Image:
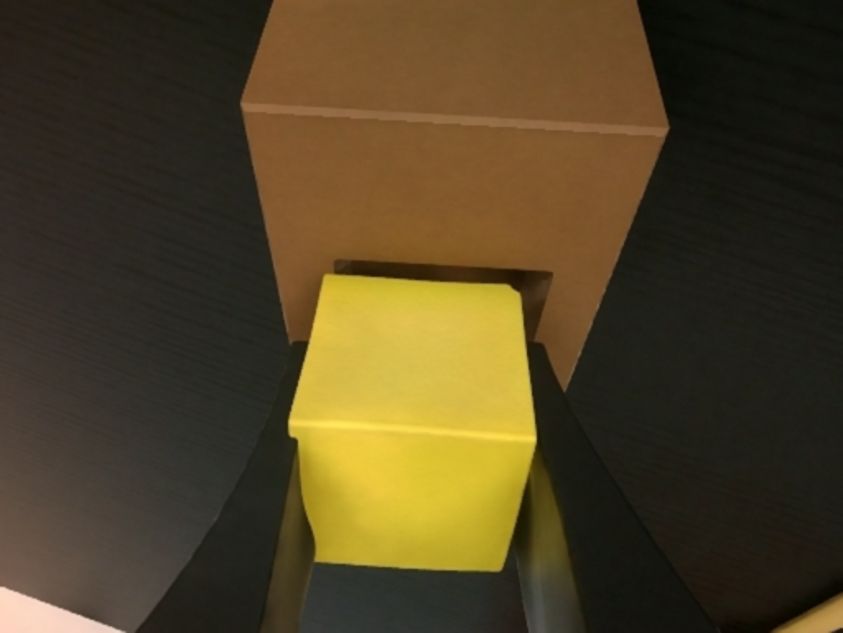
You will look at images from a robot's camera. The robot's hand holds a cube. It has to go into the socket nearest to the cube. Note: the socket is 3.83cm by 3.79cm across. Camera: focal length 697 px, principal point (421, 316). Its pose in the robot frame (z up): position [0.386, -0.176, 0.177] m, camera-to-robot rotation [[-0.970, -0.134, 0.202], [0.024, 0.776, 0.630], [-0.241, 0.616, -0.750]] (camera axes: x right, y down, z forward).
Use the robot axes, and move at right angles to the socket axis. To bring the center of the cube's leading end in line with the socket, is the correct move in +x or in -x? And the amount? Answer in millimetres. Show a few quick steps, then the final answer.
Move right ≈ 3.7 mm, along [-0.98, 0.06, -0.20]
Move away from the camera ≈ -0.4 mm, along [0.10, 0.97, -0.23]
x: 3.7 × -0.98 + -0.4 × 0.1 = -3.7 mm
Final answer: 3.7 mm -x

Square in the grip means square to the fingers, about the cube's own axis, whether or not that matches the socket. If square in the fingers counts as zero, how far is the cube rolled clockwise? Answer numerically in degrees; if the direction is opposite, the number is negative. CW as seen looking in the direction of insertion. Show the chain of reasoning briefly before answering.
Across its leading end, its midline runs from (325, 345) to (506, 355)
Square in the fingers, that would run from (325, 346) to (506, 355)
So it's rolled about 0°
Final answer: 0

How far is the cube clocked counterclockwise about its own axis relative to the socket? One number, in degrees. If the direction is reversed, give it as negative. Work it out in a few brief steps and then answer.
Across its leading end, its midline runs from (325, 345) to (506, 355)
Matched to the socket, that would run from (325, 346) to (506, 354)
So it's rolled about 1° clockwise
Final answer: -1

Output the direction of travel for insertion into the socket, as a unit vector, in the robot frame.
[0.18, -0.24, -0.95]

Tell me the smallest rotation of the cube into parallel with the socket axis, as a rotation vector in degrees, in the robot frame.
[-14, 2, -3]

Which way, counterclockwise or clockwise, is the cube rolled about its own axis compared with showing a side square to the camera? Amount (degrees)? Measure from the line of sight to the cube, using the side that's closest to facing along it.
2° clockwise

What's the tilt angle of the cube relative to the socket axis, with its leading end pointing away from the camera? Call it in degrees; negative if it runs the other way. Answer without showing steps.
15

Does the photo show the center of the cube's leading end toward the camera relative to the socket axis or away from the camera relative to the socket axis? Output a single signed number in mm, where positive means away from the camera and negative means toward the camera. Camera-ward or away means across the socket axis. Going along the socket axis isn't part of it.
0.4
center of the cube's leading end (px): (416, 350)
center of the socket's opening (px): (436, 329)
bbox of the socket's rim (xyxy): [331, 258, 554, 385]
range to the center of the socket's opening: 13.5 cm
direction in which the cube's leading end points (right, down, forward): [0.01, -0.63, 0.78]
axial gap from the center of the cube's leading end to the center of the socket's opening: 5.0 mm
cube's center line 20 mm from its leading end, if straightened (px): (410, 447)
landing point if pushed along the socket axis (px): (417, 329)
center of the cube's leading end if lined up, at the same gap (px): (435, 350)
